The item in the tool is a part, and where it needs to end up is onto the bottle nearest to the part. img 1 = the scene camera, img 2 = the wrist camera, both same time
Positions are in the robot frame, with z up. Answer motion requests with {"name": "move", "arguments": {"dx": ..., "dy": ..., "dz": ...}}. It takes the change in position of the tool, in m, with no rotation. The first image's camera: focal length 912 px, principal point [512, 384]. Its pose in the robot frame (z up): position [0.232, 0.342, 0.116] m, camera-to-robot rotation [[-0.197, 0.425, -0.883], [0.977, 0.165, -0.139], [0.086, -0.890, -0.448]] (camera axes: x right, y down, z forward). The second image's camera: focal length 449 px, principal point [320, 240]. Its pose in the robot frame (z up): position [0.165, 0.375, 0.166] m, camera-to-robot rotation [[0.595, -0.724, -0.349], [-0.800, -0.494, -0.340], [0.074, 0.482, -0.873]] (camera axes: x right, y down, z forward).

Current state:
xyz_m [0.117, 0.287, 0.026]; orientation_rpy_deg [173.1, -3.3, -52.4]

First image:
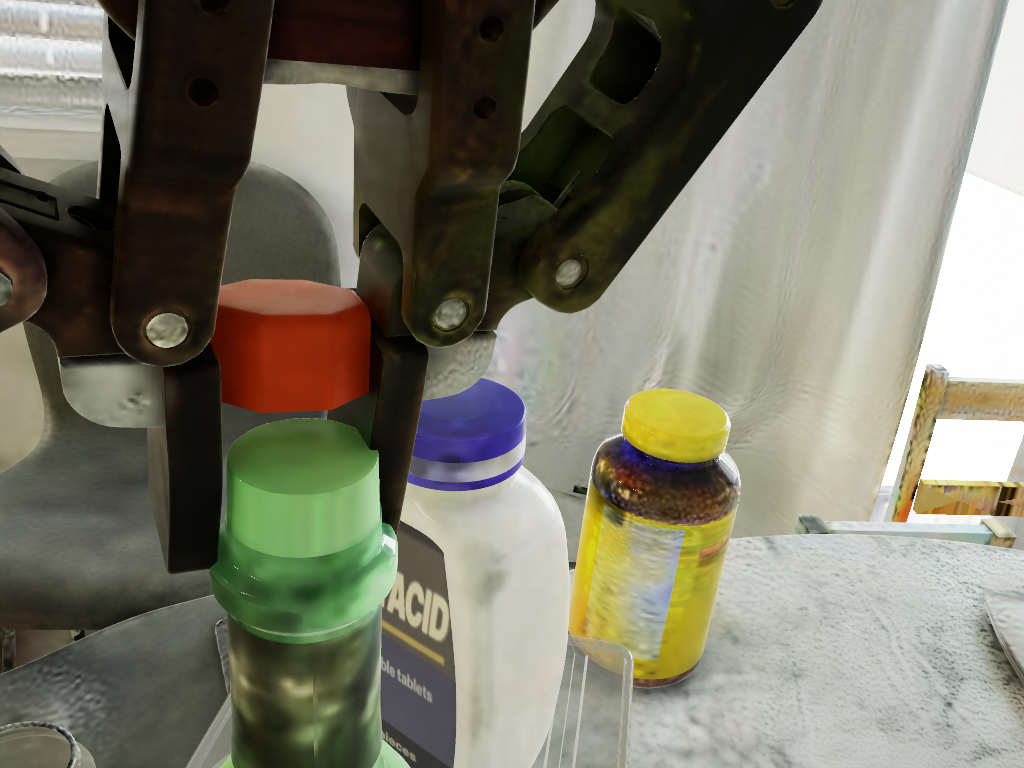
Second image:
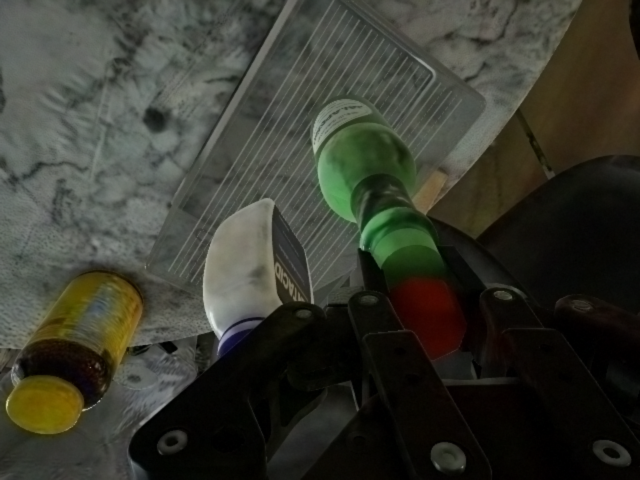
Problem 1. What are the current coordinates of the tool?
[0.117, 0.287, 0.026]

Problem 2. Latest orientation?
[173.1, -3.3, -52.4]

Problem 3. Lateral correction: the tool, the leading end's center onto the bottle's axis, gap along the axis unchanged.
{"name": "move", "arguments": {"dx": 0.005, "dy": 0.005, "dz": 0.000}}
